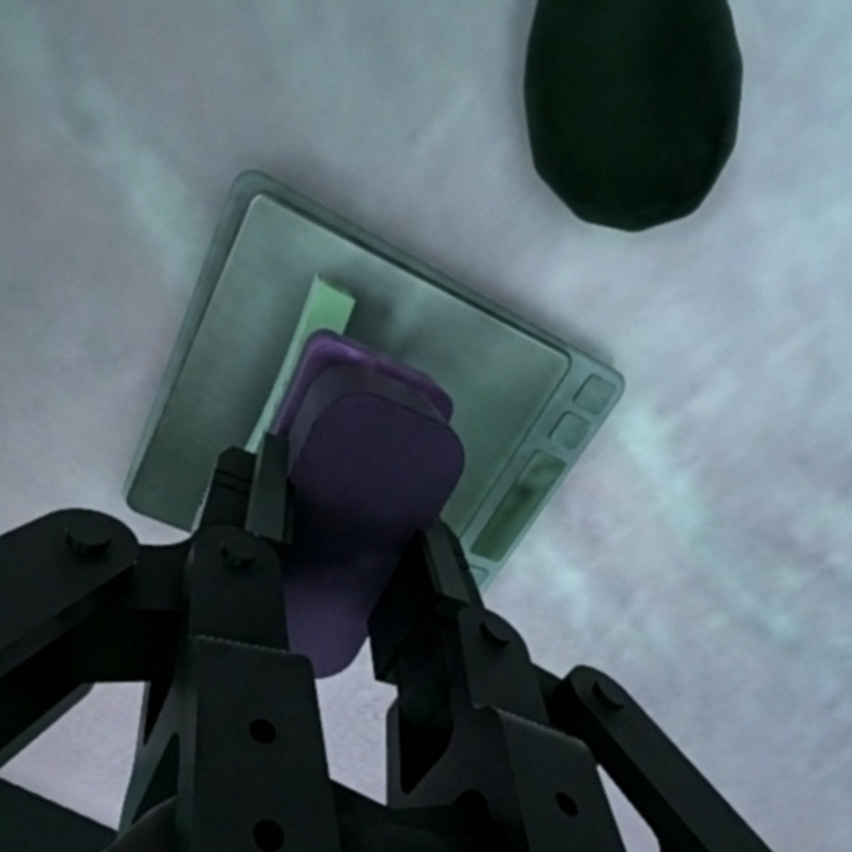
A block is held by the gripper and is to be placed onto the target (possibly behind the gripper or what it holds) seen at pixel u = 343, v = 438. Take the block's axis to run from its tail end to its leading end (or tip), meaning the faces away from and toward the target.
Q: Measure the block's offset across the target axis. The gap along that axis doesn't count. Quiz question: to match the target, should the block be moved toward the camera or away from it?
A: Away from it
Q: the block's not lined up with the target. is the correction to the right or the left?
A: to the right
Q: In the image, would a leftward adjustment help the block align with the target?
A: No
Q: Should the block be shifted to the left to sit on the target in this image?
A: No
